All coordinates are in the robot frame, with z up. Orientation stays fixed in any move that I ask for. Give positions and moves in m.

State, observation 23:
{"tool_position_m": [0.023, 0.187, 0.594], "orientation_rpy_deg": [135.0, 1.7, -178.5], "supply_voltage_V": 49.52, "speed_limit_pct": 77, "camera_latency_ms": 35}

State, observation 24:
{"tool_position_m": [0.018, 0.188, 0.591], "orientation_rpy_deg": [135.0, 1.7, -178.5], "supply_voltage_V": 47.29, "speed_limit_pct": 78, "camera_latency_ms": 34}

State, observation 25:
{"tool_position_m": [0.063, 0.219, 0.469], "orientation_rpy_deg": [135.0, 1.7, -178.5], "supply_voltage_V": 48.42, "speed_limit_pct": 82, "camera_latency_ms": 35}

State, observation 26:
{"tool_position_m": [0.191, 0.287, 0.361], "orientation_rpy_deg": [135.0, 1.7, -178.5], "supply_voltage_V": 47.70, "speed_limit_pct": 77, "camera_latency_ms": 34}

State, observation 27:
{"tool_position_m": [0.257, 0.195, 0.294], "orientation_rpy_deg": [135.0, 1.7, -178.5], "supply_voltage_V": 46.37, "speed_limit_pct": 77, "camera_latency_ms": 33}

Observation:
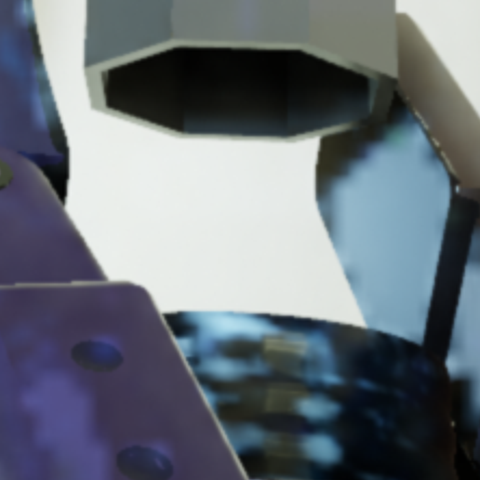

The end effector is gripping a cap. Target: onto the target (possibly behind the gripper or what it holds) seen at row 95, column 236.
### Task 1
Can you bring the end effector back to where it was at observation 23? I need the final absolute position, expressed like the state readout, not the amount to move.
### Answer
[0.023, 0.187, 0.594]
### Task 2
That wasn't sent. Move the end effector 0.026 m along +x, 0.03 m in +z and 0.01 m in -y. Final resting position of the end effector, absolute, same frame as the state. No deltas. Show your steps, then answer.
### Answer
Now at [0.257, 0.195, 0.294]
Move by [0.026, -0.010, 0.030]
x: 0.257 + 0.026 = 0.283
y: 0.195 - 0.010 = 0.185
z: 0.294 + 0.030 = 0.324
So: [0.283, 0.185, 0.324]
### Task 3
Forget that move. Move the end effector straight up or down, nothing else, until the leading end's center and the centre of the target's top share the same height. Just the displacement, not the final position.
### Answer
[0.000, 0.000, -0.022]
